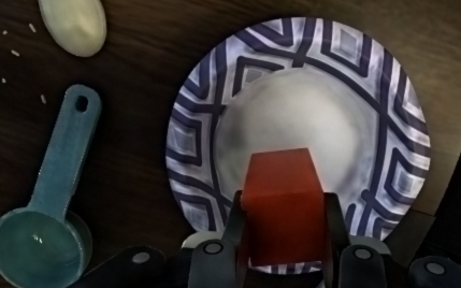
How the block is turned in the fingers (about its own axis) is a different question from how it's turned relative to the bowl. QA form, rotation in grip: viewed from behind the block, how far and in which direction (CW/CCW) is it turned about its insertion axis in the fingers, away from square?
8° CCW
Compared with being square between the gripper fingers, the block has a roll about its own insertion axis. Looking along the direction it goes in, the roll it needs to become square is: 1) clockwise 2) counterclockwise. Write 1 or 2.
1
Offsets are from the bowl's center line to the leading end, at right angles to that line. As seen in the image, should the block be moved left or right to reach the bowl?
Right
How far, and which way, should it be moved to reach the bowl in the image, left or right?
7.1 mm right
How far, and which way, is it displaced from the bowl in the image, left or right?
7.1 mm left
